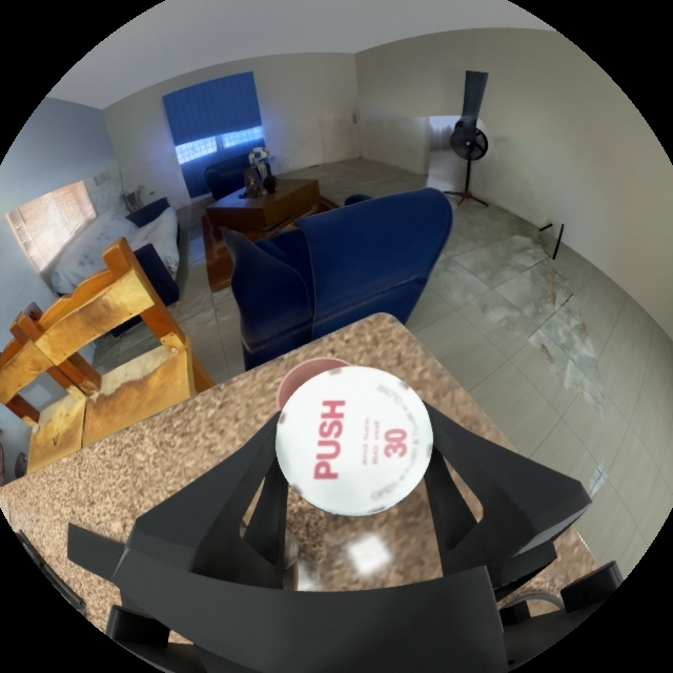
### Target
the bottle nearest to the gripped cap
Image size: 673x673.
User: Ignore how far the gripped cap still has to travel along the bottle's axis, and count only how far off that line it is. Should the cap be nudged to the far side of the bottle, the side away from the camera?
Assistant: Yes
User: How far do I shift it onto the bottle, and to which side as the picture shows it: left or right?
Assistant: 9.5 mm to the left
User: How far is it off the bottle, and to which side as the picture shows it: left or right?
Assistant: 9.5 mm to the right
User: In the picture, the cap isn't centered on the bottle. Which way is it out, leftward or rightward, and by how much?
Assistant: Rightward, 9.5 mm
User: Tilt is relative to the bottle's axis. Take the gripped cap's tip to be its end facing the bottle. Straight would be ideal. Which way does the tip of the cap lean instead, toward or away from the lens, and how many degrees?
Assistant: Away from the lens, 4°
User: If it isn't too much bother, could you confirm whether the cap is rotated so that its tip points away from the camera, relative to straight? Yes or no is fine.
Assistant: Yes
